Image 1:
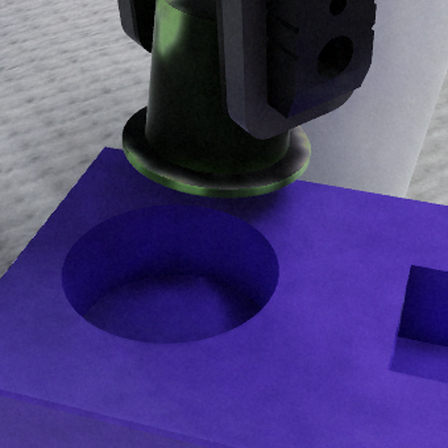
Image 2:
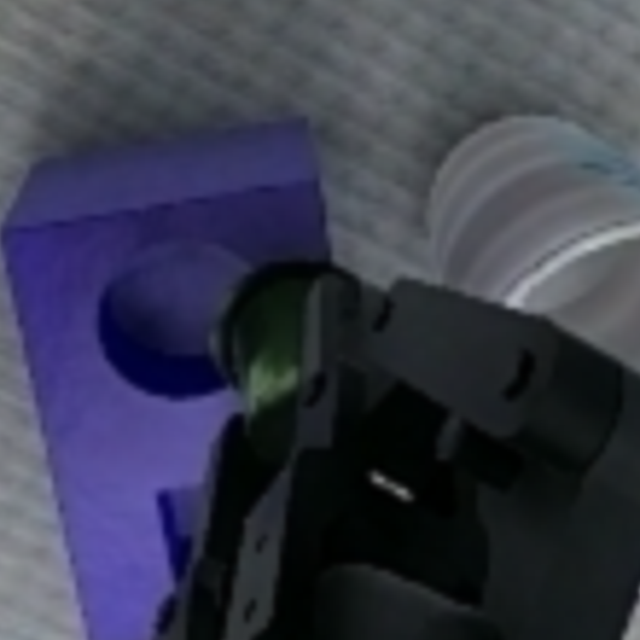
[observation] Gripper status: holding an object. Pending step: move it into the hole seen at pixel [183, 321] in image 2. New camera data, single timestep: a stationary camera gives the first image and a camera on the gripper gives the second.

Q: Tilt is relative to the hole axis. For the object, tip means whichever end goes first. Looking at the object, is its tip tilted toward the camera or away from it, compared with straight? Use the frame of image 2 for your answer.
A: toward
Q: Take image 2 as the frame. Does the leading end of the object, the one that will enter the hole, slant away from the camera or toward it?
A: toward
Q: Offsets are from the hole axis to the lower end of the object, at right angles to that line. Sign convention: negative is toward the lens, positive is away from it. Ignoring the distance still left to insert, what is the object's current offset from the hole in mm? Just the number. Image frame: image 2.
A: -3
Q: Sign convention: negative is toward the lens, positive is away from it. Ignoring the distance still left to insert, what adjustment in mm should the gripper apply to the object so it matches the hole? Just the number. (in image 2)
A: 3
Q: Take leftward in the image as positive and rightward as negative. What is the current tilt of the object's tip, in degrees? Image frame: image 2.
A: 3.4°
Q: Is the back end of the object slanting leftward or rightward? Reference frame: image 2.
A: It slants rightward.
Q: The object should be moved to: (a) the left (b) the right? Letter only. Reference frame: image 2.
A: a
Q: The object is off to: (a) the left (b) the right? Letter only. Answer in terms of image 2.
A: b
